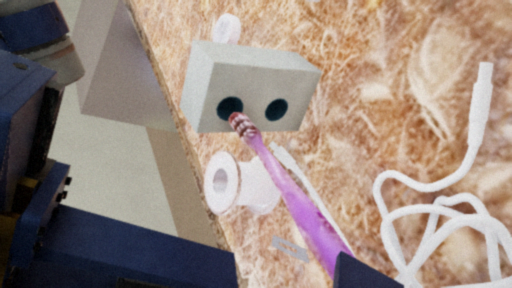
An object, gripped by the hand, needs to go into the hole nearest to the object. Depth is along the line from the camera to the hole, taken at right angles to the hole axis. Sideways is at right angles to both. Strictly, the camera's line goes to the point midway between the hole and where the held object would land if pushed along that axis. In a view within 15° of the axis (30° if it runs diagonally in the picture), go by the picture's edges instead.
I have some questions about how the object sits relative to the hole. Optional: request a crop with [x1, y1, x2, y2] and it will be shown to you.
[170, 80, 270, 180]
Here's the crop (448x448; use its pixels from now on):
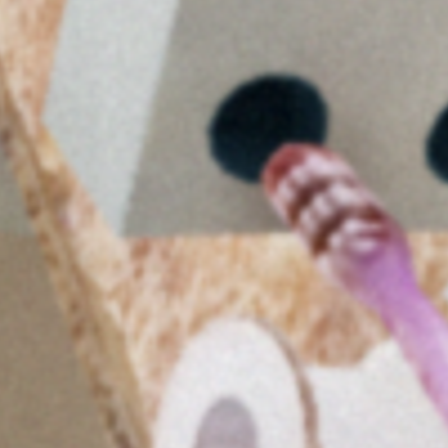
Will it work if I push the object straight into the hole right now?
No. Swing the object's tail end 3° further from the camera, pivoting on its leading end. Move the object 5 mm nearer to the camera. Then guide it straight in.
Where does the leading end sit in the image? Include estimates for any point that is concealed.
[294, 161]
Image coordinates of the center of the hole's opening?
[269, 130]
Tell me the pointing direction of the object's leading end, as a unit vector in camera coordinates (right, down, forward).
[-0.40, -0.56, 0.72]
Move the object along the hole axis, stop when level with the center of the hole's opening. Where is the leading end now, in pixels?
[284, 149]
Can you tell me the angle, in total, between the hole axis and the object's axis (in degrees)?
4°
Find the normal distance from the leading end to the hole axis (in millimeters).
5 mm
